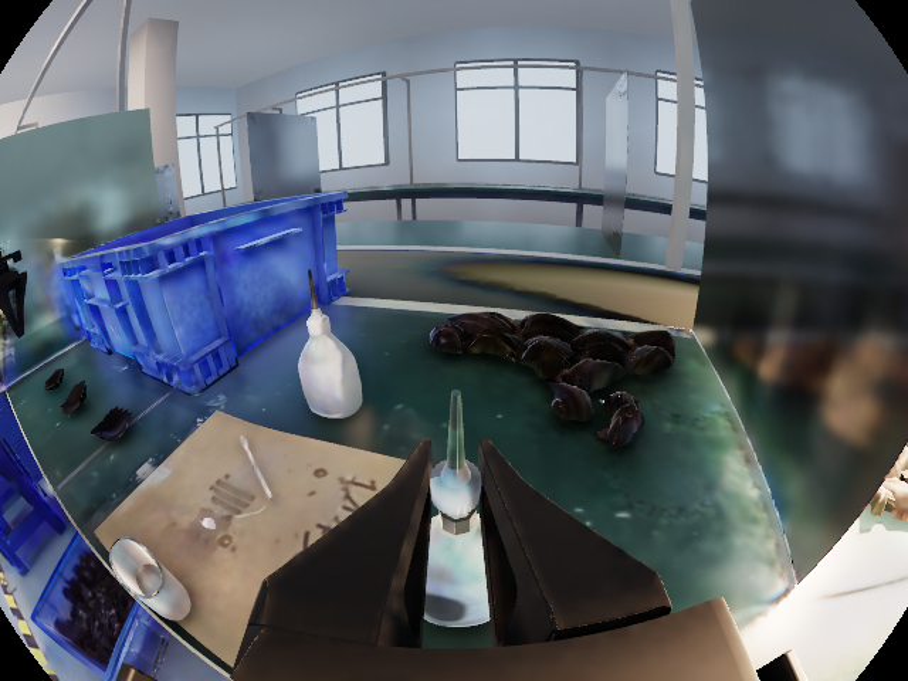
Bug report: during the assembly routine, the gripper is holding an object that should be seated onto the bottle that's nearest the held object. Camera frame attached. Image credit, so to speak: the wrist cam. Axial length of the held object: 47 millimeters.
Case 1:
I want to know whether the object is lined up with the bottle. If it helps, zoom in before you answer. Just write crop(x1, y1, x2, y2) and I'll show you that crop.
crop(360, 380, 540, 560)
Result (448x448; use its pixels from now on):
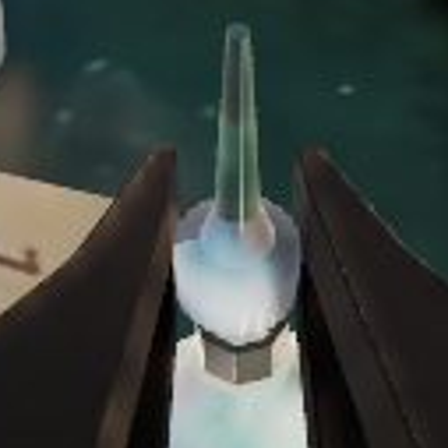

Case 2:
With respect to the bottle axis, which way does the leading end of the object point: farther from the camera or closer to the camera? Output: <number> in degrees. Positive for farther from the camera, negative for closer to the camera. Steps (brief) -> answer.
If it were straight, the object would be seen about 39° from end-on
It's seen about 30° from end-on
Its back end leans 39 - 30 = 9° closer to the camera, so its leading end points farther from the camera
Answer: 9

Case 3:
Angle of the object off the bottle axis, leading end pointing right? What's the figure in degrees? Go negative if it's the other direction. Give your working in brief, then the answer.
Leading end at (236, 283)
30 mm back along its center line: (237, 143)
If it were straight, that would be at (231, 112)
The difference has a component of 4.7 px right
At about 9.37 px/mm, that's 4.7 / 9.37 = 0.5 mm
Its back end leans asin(0.5 / 30) = 1° that way, so its leading end points left
Answer: -1

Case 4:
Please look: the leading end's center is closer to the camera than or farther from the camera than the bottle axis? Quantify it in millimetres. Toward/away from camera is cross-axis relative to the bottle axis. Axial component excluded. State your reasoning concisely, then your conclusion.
Leading end at (236, 283), bottle at (241, 316)
Gap along the axis ≈ 3.1 mm
Pushed straight on, it lands at (237, 297)
Its miss has a component of 18.9 px farther from the camera
Scale that way ≈ 5.89 px/mm
Offset = 18.9 / 5.89 = 3.2 mm
Answer: Farther, 3.2 mm

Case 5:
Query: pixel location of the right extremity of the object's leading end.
(299, 281)

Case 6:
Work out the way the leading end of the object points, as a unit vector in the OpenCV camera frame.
[0.00, 0.81, 0.59]

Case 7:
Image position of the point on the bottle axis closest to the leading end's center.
(240, 302)
